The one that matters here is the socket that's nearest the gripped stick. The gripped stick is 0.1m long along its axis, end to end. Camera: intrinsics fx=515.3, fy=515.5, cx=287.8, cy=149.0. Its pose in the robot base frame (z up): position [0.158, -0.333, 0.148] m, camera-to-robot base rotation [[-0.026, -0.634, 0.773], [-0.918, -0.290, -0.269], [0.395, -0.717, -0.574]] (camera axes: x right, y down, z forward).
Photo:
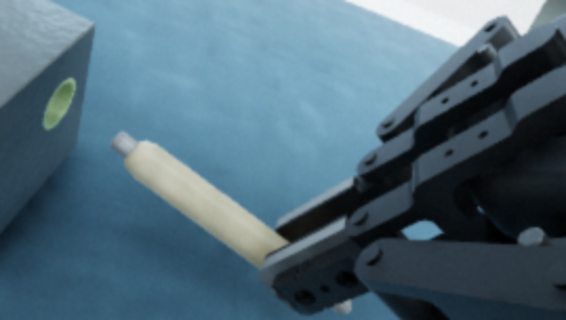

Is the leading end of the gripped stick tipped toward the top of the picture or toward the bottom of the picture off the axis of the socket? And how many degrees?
Up, 12°
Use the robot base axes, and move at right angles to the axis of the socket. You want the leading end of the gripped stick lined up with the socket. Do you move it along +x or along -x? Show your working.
Move toward the bottom of the picture ≈ -2.4 mm, along [-0.65, 0.15, -0.75]
Move to the far side ≈ 2.9 mm, along [0.73, -0.17, -0.67]
x: -2.4 × -0.65 + 2.9 × 0.73 = 3.7 mm
Answer: +x
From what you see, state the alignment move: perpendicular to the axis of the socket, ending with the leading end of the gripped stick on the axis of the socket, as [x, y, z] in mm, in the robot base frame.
[3.7, -0.9, -0.1]
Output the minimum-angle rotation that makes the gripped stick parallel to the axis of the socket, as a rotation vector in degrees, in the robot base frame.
[-14, 3, 2]
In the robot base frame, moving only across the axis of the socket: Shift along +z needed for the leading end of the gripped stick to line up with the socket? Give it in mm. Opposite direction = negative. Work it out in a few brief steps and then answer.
Move toward the bottom of the picture ≈ -2.4 mm, along [-0.65, 0.15, -0.75]
Move to the far side ≈ 2.9 mm, along [0.73, -0.17, -0.67]
z: -2.4 × -0.75 + 2.9 × -0.67 = -0.1 mm
Answer: -0.1
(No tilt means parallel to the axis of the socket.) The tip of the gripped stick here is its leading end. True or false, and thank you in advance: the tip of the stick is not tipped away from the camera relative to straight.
True
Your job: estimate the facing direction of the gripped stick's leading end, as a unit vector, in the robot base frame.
[0.25, 0.94, 0.25]
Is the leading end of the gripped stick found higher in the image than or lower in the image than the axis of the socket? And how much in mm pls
Lower, 2.4 mm
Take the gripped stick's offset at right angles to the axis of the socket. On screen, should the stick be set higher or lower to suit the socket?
higher
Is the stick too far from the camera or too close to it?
Too close to the camera, by 2.9 mm.
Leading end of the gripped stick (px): (114, 137)
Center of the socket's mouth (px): (59, 103)
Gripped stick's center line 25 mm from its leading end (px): (178, 184)
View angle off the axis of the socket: 71°
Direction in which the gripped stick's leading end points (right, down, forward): [-0.77, -0.61, -0.20]
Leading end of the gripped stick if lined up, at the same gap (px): (119, 131)
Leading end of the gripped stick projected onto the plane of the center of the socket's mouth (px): (53, 109)
